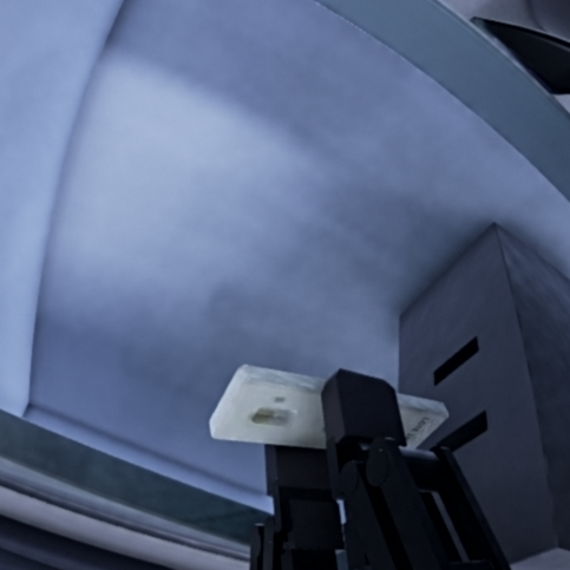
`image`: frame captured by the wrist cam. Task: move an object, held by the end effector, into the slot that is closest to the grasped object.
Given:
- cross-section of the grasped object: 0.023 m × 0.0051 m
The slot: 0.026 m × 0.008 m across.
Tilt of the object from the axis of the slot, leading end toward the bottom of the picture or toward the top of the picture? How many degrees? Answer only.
10.5° up

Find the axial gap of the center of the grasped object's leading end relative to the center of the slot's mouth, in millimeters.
14

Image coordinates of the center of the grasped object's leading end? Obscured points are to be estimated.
(425, 430)

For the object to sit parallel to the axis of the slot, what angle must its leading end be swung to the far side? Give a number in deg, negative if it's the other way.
-15.1

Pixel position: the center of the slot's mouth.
(460, 436)

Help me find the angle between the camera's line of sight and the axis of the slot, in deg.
54.6

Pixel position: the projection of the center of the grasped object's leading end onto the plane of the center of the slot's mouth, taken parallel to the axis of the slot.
(458, 444)

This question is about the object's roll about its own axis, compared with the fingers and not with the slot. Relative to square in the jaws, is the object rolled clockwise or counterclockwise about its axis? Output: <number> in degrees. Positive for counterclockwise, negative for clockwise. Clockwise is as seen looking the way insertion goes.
+10.3

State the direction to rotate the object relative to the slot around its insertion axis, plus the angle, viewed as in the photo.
clockwise, 10.9°

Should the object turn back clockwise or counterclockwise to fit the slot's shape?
clockwise

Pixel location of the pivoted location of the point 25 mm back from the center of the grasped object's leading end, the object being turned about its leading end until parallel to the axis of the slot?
(359, 402)
